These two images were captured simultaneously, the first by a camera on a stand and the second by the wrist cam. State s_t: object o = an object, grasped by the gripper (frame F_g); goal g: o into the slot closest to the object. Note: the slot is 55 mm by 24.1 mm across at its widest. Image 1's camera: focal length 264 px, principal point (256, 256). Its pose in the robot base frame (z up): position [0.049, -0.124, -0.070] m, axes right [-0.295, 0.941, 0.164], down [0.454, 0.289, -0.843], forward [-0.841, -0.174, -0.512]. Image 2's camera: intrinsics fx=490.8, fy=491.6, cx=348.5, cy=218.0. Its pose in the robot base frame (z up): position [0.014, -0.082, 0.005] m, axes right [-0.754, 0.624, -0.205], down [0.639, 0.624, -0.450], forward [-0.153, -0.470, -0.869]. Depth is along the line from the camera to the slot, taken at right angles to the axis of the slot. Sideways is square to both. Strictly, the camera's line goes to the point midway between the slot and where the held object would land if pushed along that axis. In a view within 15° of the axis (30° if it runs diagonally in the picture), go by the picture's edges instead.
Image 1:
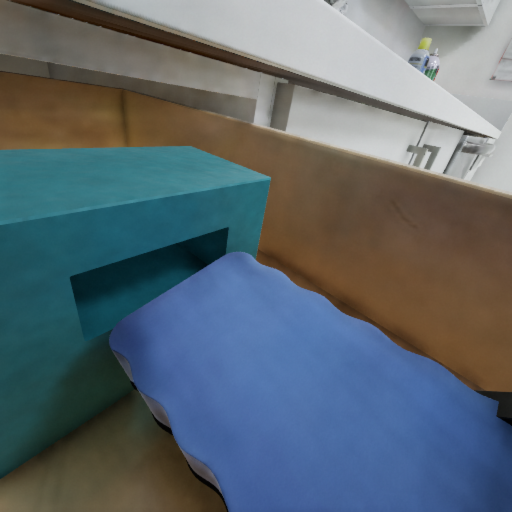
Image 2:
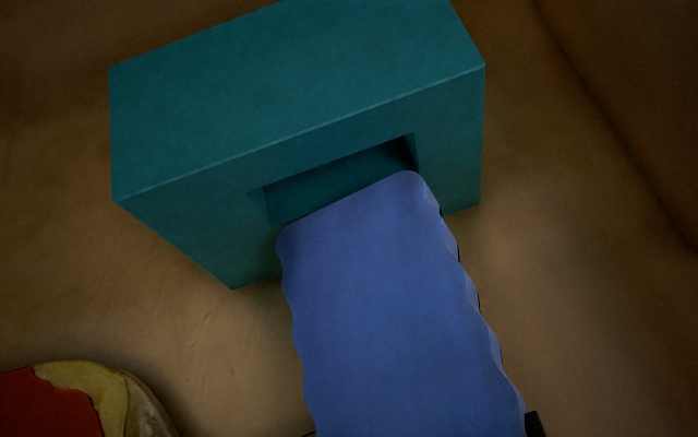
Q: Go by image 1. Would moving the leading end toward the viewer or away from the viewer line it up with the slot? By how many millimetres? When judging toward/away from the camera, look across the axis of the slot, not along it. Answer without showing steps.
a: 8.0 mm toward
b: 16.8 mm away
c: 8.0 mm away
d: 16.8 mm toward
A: a
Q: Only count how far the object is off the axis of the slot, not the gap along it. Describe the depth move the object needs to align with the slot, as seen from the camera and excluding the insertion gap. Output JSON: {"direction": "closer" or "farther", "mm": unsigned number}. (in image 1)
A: {"direction": "closer", "mm": 8.0}
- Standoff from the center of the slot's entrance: 7.5 mm
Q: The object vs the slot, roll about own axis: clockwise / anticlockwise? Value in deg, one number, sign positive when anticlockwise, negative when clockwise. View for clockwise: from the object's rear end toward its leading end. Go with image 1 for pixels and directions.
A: 11.5
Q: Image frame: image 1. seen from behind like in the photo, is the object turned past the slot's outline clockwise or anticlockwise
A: anticlockwise
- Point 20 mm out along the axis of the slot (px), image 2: (353, 235)
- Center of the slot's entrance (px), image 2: (336, 182)
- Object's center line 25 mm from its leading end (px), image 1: (233, 347)
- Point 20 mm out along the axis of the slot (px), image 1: (204, 308)
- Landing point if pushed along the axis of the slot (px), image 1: (171, 293)
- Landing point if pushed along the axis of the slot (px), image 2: (347, 193)
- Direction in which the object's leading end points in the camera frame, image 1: [-0.74, -0.43, 0.52]
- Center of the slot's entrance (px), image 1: (167, 276)
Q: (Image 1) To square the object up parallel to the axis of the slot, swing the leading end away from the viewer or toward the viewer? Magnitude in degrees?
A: 1.4° toward
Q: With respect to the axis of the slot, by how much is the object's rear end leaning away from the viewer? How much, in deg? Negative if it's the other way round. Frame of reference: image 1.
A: -1.4
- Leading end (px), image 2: (353, 211)
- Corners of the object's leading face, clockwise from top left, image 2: (278, 227), (404, 166), (424, 197), (311, 250)
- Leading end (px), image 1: (183, 304)
